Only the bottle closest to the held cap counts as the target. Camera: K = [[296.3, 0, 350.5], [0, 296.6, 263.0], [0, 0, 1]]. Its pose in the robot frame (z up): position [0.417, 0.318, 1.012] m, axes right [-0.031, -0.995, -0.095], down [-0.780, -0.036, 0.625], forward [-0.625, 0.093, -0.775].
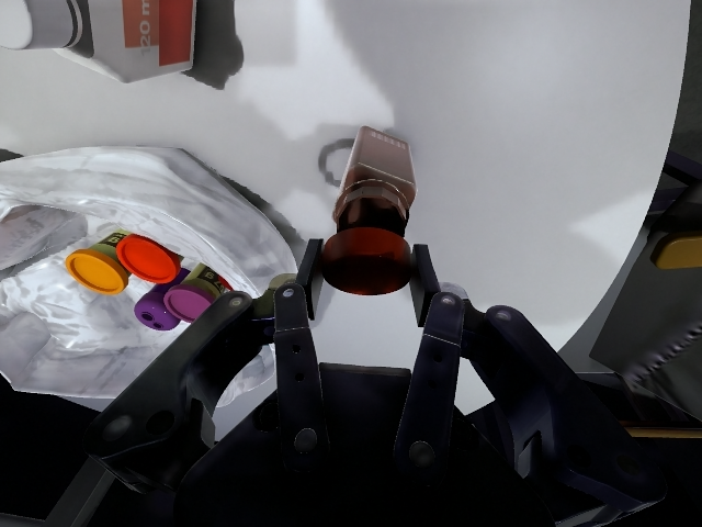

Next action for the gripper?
Swing the held cap's tail end 20° closer to the camera, pivoting on its leading end. Move the held cap 5.8 mm closer to the camera. Then slide it straight on.
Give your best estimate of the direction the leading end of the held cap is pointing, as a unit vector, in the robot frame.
[0.35, 0.01, -0.94]
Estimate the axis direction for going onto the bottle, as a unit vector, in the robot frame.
[0.00, 0.00, -1.00]
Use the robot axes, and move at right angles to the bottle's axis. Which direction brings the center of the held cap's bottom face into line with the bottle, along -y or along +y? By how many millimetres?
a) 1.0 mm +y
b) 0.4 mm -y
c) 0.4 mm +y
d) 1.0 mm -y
d
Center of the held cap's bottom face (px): (367,252)
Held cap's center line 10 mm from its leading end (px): (366,270)
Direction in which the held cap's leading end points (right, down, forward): [0.07, -0.86, 0.51]
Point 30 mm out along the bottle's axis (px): (367,262)
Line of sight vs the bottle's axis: 32°
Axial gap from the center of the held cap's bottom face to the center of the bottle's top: 15.2 mm
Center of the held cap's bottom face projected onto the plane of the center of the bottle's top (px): (368,236)
